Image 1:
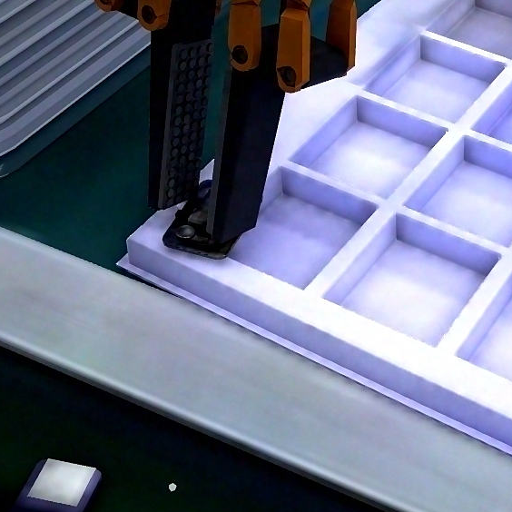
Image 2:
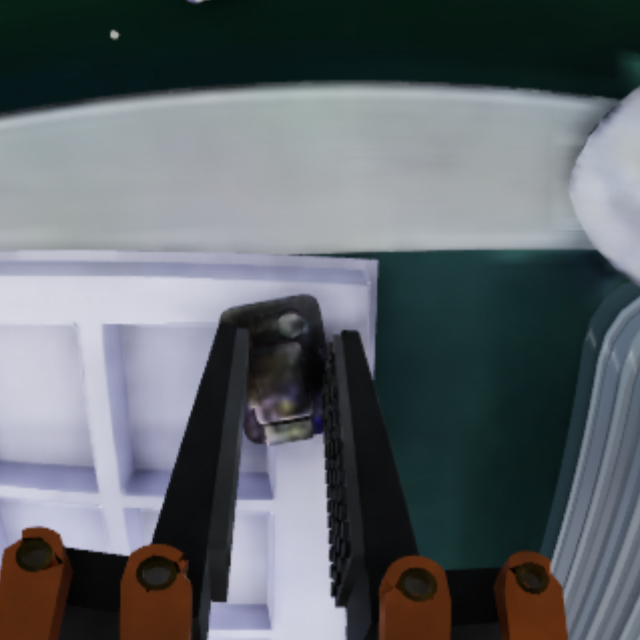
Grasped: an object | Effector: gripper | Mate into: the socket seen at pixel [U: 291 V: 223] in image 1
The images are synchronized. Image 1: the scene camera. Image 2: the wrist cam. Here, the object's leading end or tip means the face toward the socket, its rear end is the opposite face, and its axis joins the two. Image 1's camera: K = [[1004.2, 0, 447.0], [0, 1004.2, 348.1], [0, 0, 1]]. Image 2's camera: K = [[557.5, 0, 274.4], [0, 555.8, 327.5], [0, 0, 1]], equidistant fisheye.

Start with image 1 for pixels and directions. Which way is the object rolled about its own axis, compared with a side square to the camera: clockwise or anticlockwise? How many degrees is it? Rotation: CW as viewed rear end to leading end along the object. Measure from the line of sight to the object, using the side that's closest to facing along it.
clockwise, 30°
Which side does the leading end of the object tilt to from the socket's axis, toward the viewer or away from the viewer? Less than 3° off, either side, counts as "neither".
neither
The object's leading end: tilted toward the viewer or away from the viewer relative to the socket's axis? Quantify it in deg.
away, 1°
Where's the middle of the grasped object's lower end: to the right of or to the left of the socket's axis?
left
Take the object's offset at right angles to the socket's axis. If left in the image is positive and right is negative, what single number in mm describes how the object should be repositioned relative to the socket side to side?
-28.9 mm
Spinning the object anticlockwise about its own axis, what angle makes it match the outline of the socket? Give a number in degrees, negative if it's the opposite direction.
-12
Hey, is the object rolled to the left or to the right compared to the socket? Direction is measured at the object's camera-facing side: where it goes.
right
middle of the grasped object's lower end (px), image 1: [214, 219]
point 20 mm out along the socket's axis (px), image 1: [288, 183]
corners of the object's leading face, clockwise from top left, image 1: [204, 179], [266, 195], [224, 262], [158, 244]
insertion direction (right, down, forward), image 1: [-0.07, 0.67, 0.74]
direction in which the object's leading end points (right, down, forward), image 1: [-0.07, 0.65, 0.76]
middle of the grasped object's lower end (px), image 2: [280, 371]
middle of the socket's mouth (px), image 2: [191, 417]
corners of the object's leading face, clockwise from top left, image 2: [216, 309], [316, 290], [340, 428], [248, 444]
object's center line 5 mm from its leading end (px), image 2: [281, 378]
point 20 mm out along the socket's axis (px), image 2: [181, 453]
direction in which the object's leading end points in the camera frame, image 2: [0.00, -0.28, 0.96]
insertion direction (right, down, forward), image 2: [-0.01, -0.30, 0.95]
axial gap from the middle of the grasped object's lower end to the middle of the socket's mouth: 2.1 mm
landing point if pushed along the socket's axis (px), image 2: [280, 368]
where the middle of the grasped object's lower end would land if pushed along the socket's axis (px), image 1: [214, 223]
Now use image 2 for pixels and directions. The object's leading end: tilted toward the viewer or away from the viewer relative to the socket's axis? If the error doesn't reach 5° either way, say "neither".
neither
